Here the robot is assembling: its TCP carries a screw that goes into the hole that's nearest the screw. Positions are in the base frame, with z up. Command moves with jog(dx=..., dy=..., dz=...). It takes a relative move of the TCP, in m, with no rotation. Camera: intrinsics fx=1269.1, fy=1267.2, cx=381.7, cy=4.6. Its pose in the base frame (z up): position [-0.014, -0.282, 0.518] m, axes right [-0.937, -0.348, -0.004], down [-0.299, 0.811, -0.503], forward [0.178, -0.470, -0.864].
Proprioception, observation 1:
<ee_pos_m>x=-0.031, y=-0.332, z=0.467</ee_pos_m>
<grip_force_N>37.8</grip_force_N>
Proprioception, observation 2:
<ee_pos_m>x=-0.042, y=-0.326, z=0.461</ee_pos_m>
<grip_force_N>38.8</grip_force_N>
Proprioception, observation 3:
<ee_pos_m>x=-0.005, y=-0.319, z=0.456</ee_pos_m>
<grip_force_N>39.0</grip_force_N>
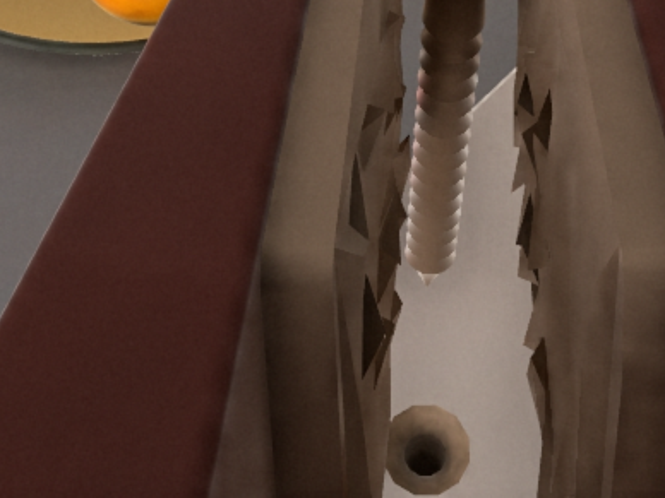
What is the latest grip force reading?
39.0 N

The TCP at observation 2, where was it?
x=-0.042, y=-0.326, z=0.461

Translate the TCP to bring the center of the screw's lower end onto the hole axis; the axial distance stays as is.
jog(dx=-0.003, dy=0.007, dz=0.000)

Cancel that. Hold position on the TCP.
jog(dx=0.000, dy=0.000, dz=0.000)
